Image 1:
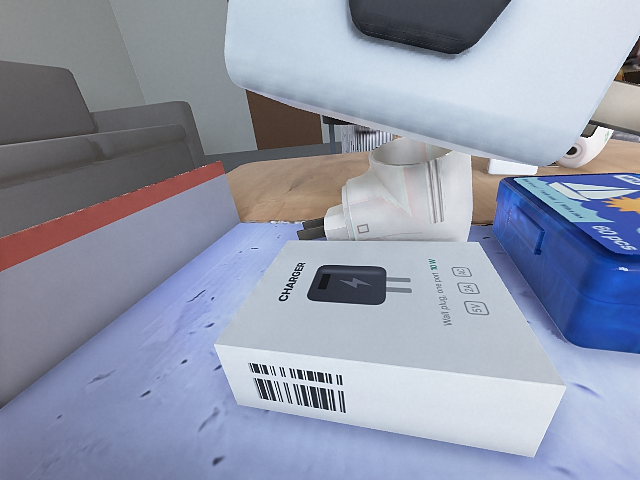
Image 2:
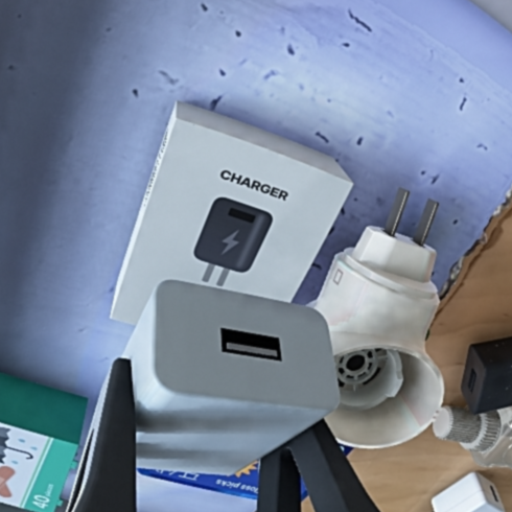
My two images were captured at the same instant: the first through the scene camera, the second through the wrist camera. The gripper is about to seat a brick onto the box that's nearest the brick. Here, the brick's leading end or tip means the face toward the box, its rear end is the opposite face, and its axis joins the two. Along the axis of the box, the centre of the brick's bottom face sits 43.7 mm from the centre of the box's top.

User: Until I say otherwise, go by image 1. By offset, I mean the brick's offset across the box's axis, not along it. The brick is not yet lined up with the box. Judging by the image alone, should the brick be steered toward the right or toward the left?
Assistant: Toward the left
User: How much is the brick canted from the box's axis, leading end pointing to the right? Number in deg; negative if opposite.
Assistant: -19
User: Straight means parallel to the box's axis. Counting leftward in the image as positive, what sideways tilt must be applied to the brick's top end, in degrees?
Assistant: 19°
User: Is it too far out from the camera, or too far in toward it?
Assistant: Too far in toward the camera, 6.9 mm.
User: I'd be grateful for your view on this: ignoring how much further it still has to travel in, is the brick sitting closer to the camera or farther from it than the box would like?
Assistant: closer
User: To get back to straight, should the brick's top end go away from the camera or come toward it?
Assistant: Toward
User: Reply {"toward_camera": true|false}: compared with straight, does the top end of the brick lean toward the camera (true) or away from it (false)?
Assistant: {"toward_camera": false}
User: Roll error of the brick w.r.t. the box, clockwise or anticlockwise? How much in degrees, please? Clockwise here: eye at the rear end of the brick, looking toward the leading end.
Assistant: 0°
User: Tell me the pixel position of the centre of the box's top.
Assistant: [370, 283]
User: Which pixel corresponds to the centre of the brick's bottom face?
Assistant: [379, 128]
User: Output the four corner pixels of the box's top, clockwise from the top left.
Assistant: [287, 239], [479, 241], [571, 389], [211, 345]
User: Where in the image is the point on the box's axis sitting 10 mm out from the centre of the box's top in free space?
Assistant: [369, 254]
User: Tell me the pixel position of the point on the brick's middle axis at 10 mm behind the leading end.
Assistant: [397, 72]
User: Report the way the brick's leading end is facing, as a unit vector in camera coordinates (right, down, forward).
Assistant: [-0.24, 0.89, 0.39]
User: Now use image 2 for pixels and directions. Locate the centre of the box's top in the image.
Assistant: [224, 254]
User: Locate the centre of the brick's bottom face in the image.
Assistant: [205, 347]
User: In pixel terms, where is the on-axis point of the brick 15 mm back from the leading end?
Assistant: [206, 404]
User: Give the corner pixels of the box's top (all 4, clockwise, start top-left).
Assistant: [175, 116], [355, 183], [258, 360], [108, 319]
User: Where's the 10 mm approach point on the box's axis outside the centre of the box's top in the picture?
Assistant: [227, 271]
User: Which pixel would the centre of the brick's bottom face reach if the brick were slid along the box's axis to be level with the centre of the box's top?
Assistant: [200, 256]
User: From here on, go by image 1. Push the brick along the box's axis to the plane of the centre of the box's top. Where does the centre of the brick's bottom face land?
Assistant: [381, 298]
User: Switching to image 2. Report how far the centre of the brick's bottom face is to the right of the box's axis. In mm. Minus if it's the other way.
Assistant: -7.5
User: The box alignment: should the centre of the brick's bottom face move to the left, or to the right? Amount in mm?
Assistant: 7.5 mm right
